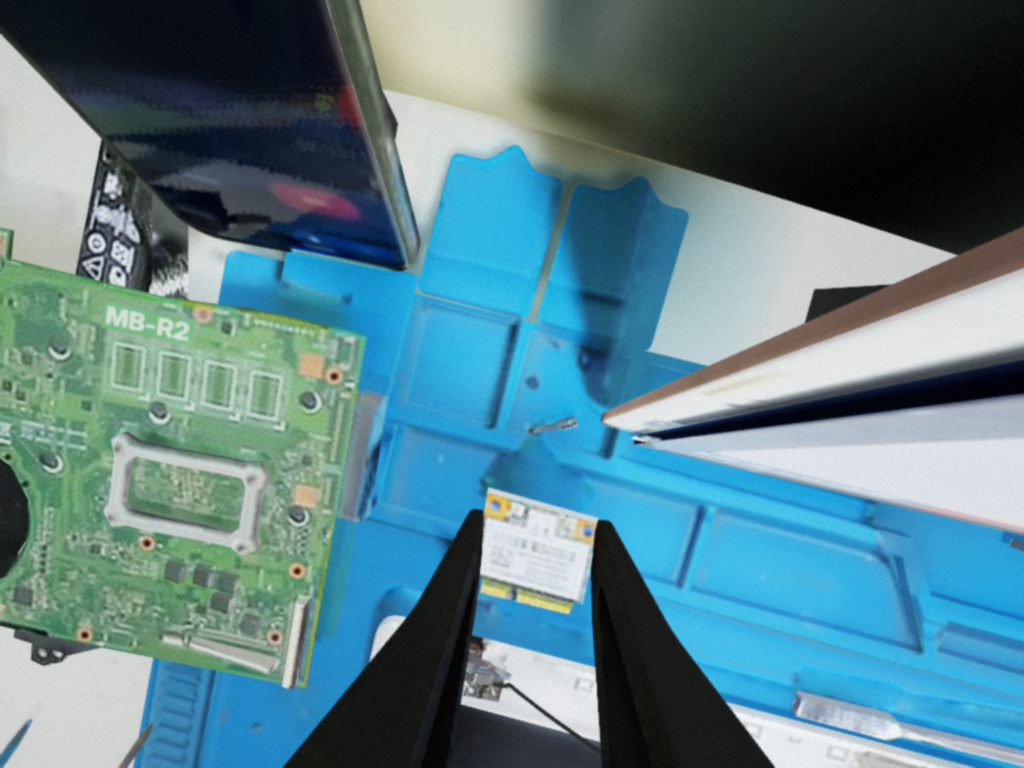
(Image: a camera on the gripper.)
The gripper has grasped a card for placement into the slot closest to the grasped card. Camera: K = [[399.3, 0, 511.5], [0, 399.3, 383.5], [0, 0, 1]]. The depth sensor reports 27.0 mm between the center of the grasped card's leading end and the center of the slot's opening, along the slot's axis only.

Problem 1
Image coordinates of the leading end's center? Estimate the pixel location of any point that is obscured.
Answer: [534, 548]
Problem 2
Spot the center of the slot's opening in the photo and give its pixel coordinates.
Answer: [536, 505]
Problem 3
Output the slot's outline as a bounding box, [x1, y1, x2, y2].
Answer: [376, 423, 704, 588]
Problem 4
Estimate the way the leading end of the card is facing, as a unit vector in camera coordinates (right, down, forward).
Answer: [0.06, -0.14, 0.99]
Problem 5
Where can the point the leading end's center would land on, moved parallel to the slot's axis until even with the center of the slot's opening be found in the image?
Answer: [533, 510]
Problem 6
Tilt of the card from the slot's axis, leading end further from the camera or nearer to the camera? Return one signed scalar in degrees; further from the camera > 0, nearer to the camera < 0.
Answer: -4
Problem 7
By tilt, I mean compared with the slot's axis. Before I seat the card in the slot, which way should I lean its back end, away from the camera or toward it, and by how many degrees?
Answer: Toward the camera, by 4 degrees.
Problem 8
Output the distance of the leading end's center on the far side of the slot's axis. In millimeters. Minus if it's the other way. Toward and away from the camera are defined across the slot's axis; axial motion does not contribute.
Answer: 2
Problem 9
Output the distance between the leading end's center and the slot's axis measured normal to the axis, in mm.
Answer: 2
